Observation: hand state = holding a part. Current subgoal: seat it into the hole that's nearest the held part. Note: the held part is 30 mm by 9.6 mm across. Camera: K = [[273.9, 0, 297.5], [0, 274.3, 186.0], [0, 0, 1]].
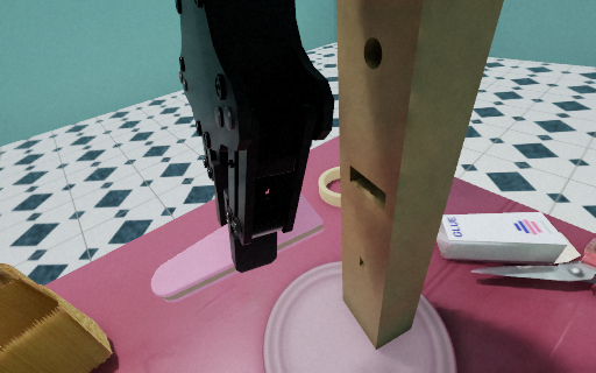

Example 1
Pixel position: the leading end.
[308, 205]
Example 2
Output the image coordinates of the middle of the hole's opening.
[366, 186]
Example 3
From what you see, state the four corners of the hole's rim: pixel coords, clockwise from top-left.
[349, 164], [386, 193], [384, 211], [349, 181]
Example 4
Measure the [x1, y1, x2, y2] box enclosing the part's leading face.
[293, 181, 325, 231]
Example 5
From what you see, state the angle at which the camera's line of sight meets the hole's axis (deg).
60.9
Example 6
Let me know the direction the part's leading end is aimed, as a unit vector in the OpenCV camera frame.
[0.87, -0.45, 0.22]
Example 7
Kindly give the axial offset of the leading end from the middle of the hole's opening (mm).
35.9
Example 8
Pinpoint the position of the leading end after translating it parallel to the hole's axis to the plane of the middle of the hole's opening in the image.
[366, 182]
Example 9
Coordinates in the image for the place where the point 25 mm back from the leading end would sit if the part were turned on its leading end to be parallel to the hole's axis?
[263, 223]
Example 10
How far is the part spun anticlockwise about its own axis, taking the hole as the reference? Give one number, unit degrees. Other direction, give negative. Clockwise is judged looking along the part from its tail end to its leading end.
-9.7
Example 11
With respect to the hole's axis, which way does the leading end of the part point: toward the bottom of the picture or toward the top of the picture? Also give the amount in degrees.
6.8° up
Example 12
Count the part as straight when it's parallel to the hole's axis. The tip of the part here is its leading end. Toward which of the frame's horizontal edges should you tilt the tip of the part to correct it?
Toward the bottom edge
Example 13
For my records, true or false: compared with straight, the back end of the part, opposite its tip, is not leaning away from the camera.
False
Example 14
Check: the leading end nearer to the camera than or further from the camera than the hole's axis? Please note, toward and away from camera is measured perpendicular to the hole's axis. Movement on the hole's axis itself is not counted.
nearer
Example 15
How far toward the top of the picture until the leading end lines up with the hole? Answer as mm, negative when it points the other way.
-2.2
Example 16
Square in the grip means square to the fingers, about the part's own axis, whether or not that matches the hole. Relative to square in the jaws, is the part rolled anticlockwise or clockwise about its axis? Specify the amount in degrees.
14.1° clockwise
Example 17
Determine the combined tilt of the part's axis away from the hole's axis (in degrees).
8.0
